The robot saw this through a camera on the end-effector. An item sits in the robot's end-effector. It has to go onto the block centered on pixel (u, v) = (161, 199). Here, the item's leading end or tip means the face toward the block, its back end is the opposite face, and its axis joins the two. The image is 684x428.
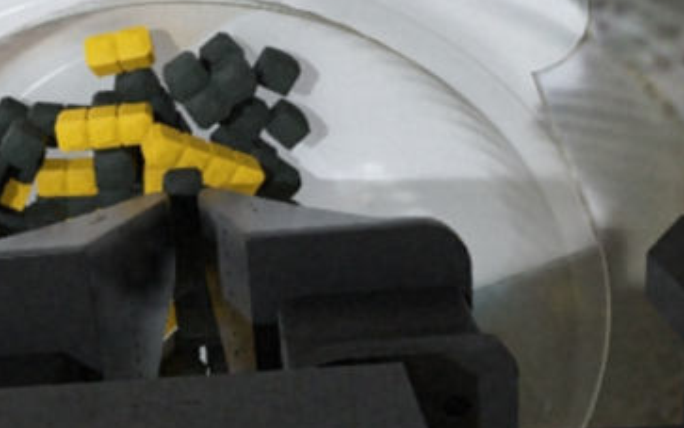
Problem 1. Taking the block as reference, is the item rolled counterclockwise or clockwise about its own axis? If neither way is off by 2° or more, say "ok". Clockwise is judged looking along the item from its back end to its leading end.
counterclockwise

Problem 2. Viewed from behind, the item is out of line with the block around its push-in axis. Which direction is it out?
Counterclockwise

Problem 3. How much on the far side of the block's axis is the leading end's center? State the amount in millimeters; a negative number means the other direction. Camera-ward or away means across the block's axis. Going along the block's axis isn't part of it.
-0.5

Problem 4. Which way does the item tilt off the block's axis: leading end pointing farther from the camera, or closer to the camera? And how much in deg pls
farther, 9.7°

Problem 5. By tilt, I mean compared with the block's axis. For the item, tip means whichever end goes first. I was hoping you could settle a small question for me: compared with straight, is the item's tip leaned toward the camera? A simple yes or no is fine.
No

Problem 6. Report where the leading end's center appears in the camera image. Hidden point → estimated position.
[188, 218]

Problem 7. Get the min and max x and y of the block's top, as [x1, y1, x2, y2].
[143, 171, 178, 227]

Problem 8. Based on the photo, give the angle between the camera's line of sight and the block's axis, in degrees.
31.9°

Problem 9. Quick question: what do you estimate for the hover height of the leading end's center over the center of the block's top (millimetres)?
7.9 mm

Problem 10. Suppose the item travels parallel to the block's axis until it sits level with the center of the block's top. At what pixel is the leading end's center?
[187, 198]

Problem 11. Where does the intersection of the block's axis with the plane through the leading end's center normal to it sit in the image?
[160, 219]

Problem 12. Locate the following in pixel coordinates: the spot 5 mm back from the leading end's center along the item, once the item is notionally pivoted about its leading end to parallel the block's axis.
[188, 231]
